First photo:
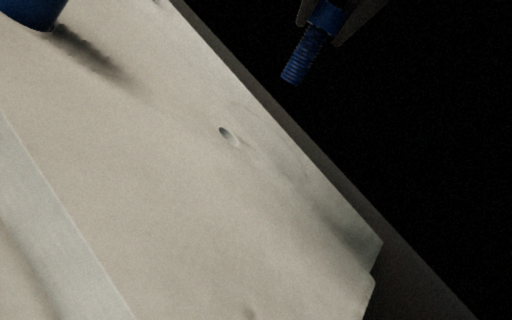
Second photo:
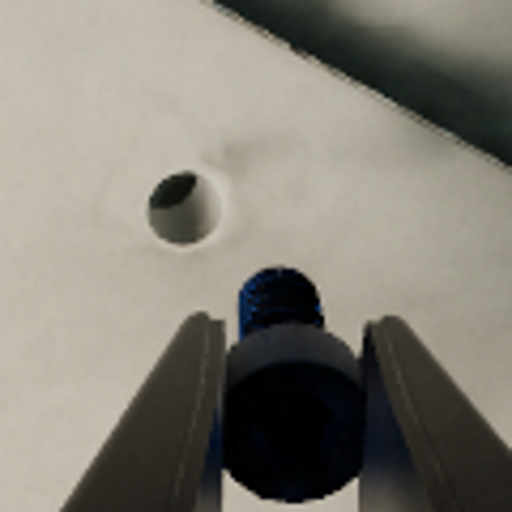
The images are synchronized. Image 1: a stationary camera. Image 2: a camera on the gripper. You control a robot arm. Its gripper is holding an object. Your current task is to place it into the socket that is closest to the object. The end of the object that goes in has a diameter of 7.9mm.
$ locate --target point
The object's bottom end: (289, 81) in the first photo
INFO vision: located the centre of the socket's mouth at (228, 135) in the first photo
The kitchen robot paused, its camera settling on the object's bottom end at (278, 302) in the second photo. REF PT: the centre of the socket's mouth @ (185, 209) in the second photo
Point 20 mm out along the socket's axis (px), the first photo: (264, 97)
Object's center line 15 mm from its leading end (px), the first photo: (312, 42)
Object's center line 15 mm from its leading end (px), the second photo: (286, 366)
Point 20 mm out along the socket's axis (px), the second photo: (226, 270)
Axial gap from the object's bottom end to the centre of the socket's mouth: 30.1 mm
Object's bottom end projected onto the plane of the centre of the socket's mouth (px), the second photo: (207, 205)
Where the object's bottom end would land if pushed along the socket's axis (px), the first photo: (233, 140)
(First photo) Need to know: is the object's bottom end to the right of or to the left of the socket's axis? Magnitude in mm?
2.5 mm right
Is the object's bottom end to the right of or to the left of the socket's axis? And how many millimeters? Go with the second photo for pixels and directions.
2.6 mm right
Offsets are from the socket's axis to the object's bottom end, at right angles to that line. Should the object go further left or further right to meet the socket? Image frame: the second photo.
left
